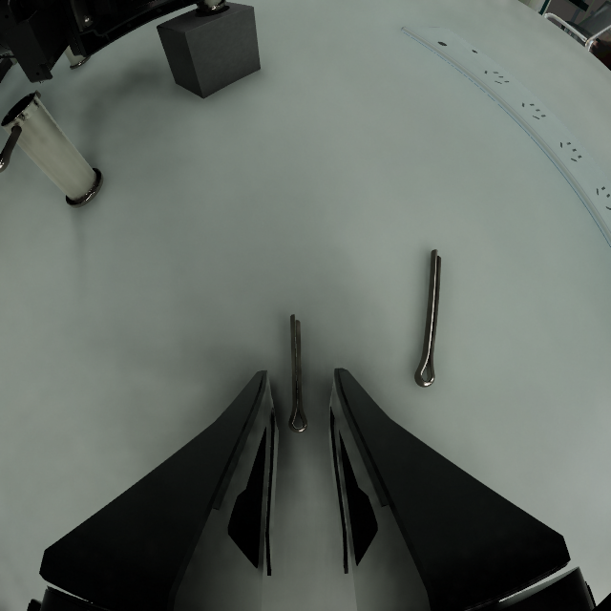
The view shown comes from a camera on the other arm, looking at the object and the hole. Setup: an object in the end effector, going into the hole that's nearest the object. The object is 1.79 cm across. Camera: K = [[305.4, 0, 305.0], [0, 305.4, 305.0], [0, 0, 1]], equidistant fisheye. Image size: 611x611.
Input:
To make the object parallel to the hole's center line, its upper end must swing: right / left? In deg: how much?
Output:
right, 11 degrees
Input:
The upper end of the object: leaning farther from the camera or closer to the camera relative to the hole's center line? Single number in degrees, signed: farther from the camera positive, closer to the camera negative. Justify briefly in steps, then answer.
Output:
If it were straight, the object would be seen about 74° from end-on
It's seen about 68° from end-on
Its upper end leans 74 - 68 = 6° closer to the camera, so its lower end points farther from the camera
=> -6
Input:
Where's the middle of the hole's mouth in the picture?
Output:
[212, 10]
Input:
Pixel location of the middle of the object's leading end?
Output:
[211, 7]
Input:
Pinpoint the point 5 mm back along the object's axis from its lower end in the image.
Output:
[208, 1]
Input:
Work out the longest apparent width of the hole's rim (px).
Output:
36 px
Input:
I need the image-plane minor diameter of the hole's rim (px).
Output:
9 px
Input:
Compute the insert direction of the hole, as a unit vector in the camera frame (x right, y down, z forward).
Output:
[0.00, 0.28, 0.96]
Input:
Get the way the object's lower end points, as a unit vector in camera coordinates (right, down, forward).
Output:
[0.14, 0.13, 0.98]
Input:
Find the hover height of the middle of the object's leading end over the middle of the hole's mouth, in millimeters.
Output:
2.8 mm
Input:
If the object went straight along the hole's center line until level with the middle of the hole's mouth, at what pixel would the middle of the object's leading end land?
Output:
[212, 11]
